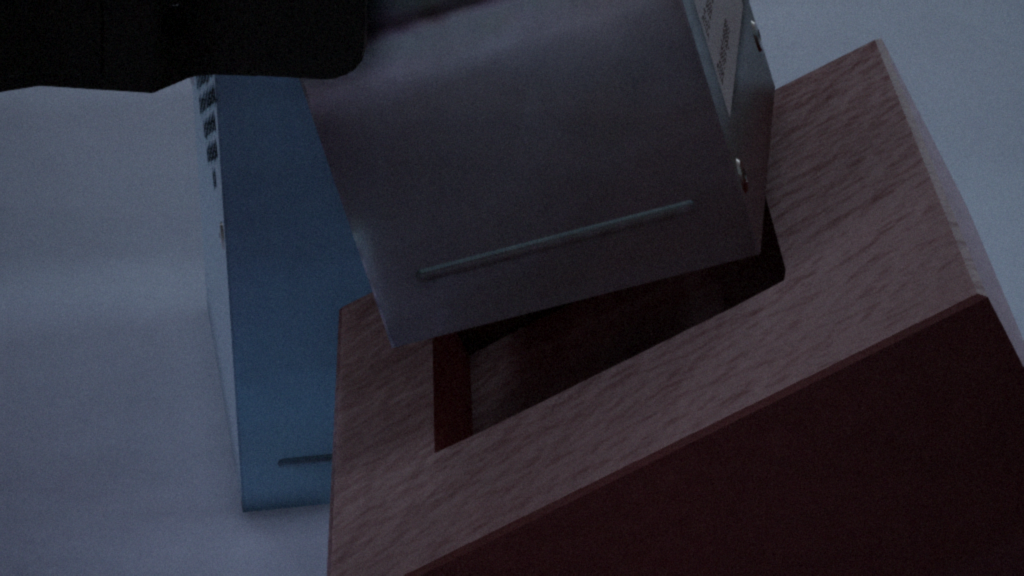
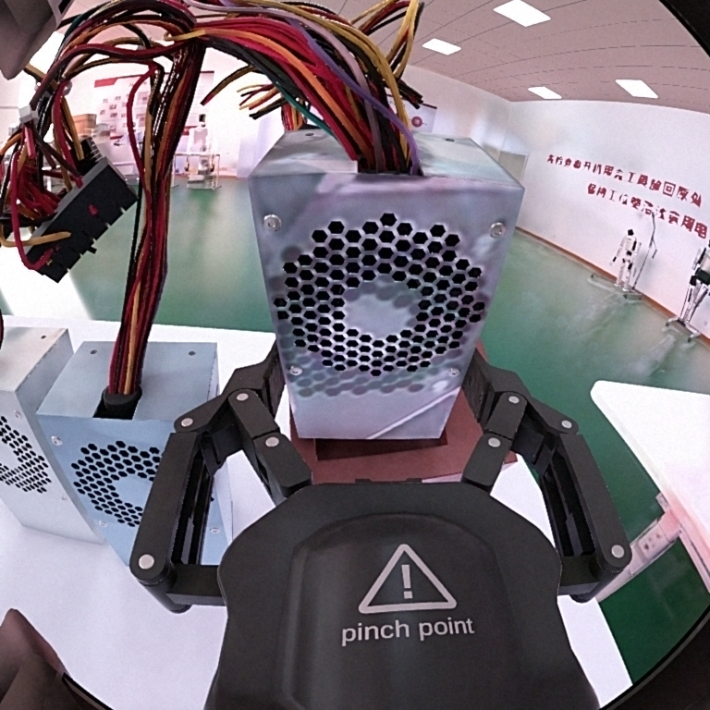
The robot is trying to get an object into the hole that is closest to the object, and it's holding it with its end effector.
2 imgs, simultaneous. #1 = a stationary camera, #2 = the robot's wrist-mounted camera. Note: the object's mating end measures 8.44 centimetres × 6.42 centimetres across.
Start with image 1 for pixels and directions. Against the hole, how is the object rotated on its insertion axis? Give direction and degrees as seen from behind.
Clockwise 7°

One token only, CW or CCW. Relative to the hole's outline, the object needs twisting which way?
CCW

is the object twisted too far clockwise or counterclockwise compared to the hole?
clockwise

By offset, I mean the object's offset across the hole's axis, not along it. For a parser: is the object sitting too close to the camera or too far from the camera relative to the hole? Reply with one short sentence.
It is too far from the camera.

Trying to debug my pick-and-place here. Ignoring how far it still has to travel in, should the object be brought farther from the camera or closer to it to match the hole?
Closer

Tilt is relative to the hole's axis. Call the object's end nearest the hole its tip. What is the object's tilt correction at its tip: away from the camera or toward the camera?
The tip needs 2° toward the camera.

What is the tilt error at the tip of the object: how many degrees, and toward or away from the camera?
2° away from the camera

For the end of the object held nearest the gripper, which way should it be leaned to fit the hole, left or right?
left

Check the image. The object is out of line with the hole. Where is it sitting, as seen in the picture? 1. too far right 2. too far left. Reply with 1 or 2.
1

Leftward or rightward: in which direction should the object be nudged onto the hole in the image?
Leftward

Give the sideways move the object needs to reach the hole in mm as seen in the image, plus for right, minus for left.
-4.9 mm
